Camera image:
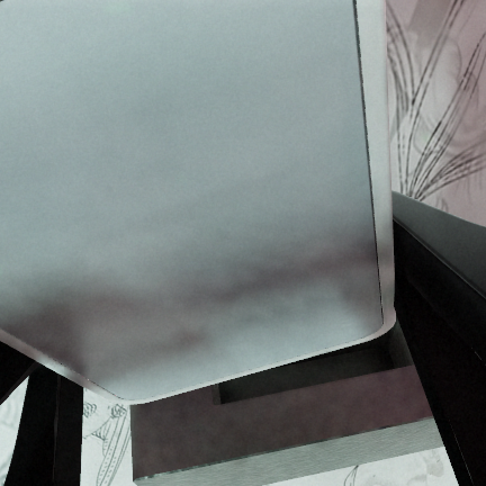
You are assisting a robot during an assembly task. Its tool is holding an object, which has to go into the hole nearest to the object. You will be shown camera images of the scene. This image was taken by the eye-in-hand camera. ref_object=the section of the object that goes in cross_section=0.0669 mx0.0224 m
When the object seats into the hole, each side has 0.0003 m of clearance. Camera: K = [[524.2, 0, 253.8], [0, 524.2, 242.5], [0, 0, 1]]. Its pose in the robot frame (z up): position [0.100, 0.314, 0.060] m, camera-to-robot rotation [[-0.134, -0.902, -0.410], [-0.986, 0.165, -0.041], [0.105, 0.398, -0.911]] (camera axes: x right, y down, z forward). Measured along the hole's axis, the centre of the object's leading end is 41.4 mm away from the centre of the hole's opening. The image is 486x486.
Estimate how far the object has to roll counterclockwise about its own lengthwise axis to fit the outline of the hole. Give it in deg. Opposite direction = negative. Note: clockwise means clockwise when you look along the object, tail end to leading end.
-0.1
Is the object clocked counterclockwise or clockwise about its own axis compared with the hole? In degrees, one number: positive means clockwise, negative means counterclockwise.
-0.1
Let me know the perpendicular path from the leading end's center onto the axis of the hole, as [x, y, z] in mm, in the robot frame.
[5.2, -19.5, -9.3]
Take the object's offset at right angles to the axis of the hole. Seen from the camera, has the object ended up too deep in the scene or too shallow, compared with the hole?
Too shallow
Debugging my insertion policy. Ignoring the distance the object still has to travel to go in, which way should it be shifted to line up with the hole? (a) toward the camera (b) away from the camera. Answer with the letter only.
b
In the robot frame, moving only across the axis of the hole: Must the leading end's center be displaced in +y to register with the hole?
no
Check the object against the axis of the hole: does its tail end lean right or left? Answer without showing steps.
left
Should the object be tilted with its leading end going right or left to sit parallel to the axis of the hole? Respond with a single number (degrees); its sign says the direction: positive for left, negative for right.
10.0
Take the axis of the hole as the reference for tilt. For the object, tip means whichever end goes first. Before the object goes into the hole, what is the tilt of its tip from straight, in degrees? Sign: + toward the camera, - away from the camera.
-5.1°
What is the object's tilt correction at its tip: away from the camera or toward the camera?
The tip needs 5.1° toward the camera.
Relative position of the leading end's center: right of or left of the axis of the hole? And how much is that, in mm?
left, 17.6 mm
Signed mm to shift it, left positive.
-17.6 mm
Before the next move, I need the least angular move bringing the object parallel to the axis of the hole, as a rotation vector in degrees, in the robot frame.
[5, 3, -9]
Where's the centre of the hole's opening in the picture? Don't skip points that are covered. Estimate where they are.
(312, 349)
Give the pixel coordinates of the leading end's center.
(247, 330)
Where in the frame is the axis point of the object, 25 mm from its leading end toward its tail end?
(217, 286)
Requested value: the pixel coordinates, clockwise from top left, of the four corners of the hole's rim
(204, 338), (401, 299), (427, 362), (213, 405)
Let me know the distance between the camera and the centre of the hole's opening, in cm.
17.3 cm
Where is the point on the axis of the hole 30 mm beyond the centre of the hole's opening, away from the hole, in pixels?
(315, 303)
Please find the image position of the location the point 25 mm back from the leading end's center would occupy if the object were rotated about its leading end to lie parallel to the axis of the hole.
(238, 275)
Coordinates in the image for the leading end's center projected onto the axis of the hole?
(316, 280)
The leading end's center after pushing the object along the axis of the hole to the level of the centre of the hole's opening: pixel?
(258, 392)
